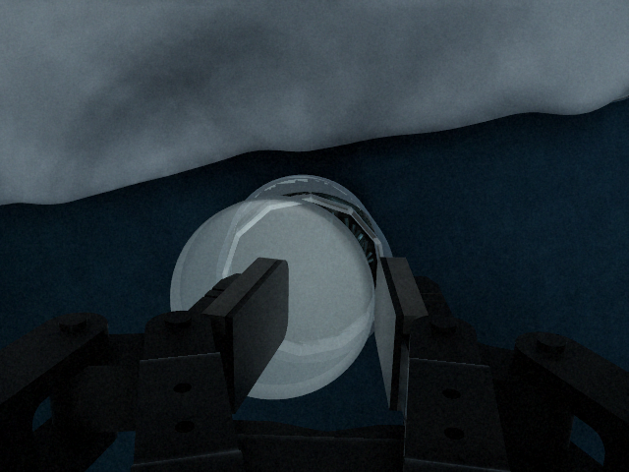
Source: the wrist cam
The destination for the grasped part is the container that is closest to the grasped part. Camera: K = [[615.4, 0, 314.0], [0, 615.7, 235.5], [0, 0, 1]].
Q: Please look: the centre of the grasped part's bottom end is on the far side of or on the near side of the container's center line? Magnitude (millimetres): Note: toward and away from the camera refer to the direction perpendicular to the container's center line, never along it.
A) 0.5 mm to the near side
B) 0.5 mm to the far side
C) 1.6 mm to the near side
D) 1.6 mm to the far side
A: D

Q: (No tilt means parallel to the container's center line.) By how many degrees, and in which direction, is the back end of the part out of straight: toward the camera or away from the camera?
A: 7°, toward the camera

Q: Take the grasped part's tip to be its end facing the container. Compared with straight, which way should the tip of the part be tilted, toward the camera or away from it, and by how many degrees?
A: Toward the camera, 7°

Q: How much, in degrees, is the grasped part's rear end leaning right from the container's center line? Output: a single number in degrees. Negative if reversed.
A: -4

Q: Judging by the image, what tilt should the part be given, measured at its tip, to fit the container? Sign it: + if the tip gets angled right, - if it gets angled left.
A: -4°

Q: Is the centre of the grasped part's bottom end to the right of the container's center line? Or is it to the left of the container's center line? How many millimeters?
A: Left, 8.7 mm

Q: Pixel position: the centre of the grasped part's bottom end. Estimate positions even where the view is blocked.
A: [275, 291]

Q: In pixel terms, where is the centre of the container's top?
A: [306, 279]

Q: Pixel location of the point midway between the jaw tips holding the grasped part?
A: [326, 300]

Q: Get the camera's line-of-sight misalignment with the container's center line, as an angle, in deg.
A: 18 degrees

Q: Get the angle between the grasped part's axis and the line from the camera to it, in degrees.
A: 13 degrees

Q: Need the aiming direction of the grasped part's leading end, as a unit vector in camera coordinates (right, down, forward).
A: [0.02, -0.12, 0.99]

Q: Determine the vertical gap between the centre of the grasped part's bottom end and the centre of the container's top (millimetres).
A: 5.2 mm

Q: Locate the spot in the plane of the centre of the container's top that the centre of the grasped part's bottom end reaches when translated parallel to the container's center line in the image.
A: [276, 286]

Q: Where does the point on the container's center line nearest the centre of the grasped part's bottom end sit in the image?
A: [306, 284]
